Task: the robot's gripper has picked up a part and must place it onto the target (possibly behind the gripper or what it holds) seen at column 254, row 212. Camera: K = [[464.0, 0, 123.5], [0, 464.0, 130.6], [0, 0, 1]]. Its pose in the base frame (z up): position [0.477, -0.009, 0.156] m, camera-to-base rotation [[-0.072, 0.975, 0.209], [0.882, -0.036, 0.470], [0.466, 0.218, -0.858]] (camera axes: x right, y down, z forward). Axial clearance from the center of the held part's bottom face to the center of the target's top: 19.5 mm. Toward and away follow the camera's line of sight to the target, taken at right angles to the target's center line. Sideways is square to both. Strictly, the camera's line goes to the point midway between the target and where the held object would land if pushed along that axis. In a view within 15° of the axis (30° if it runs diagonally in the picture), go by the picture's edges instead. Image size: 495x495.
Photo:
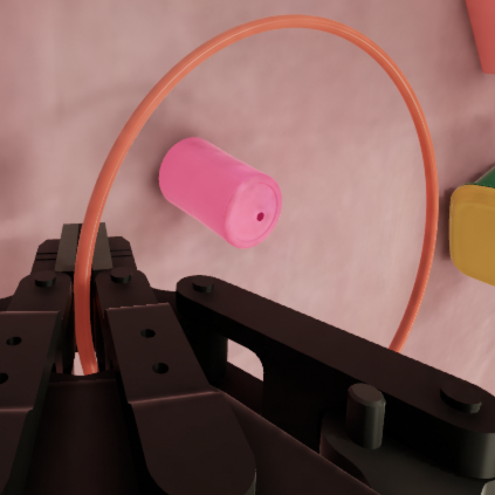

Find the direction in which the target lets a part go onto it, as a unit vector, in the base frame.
[0.00, 0.00, -1.00]

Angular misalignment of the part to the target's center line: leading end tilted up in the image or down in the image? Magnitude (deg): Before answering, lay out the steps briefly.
Leading end at (289, 251)
10 mm back along its center line: (315, 262)
If it were straight, that would be at (315, 266)
The difference has a component of 3.4 px up in the image
At about 3.4 px/mm, that's 3.4 / 3.4 = 1.0 mm
Its back end leans asin(1.0 / 10) = 6° that way, so its leading end points down in the image
Answer: Down, 6 deg

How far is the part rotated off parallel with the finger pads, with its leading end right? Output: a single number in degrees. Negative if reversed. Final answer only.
-22

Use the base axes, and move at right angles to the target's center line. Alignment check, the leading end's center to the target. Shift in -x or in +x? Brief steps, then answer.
Move down in the image ≈ -5.6 mm, along [0.88, -0.47, 0.00]
Move away from the camera ≈ 0.2 mm, along [0.47, 0.88, 0.00]
x: -5.6 × 0.88 + 0.2 × 0.47 = -4.8 mm
Answer: -x

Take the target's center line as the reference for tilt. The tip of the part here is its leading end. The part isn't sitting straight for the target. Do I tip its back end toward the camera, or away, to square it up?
Away

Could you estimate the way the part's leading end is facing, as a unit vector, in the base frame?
[0.13, 0.03, -0.99]

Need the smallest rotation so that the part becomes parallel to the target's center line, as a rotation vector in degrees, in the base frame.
[-2, 7, 0]
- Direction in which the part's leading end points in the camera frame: [-0.45, -0.09, 0.89]
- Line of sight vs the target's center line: 49 deg
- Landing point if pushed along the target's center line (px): (246, 226)
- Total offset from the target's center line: 5.6 mm
